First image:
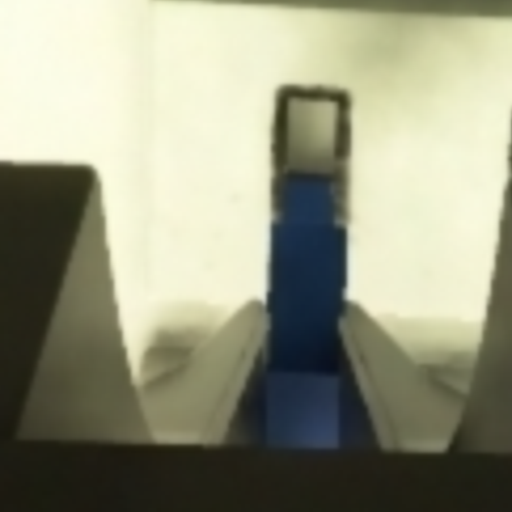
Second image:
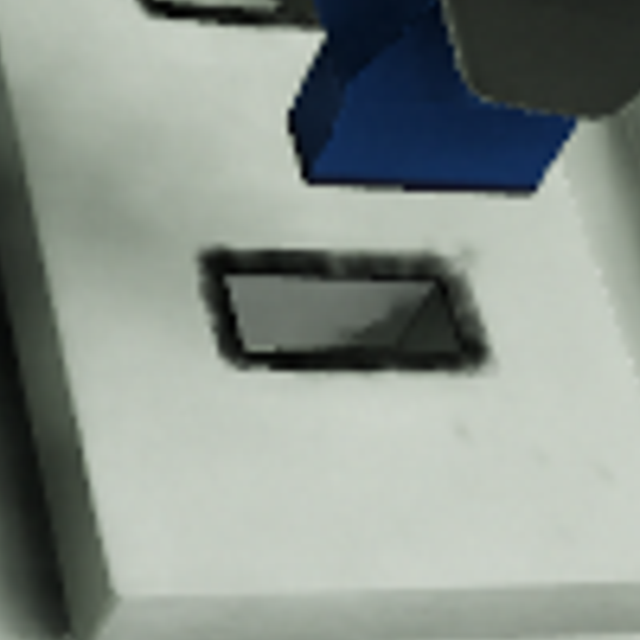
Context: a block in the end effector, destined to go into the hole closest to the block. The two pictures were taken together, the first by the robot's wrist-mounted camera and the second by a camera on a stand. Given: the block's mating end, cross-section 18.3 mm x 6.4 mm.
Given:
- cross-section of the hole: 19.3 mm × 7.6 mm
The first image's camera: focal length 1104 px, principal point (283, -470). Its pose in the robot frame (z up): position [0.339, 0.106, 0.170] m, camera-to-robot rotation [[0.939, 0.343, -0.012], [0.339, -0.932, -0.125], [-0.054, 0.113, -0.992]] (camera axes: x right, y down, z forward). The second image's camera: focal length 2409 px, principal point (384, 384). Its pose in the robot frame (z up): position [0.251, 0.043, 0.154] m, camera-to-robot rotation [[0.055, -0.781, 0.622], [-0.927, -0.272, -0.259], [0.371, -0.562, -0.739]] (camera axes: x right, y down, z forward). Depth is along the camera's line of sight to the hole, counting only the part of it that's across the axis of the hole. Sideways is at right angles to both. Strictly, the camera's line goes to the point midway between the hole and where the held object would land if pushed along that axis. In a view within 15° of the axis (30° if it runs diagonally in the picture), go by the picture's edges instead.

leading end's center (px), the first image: (306, 239)
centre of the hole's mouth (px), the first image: (310, 159)
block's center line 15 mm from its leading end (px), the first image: (304, 329)
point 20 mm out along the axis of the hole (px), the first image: (305, 261)
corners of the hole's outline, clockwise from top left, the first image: (286, 98), (337, 101), (333, 219), (283, 216)
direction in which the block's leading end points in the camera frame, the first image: [0.04, -0.09, 1.00]
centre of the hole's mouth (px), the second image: (346, 311)
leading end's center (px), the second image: (410, 157)
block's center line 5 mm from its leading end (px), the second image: (435, 112)
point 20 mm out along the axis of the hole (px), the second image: (445, 151)
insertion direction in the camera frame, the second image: [-0.37, 0.56, 0.74]
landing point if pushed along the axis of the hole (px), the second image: (318, 311)
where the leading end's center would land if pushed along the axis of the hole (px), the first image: (310, 144)
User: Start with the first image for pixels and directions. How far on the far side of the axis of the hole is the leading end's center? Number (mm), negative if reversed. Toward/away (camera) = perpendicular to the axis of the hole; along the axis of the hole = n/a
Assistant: -2.4
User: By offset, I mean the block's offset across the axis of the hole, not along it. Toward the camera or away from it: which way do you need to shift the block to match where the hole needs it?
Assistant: Away
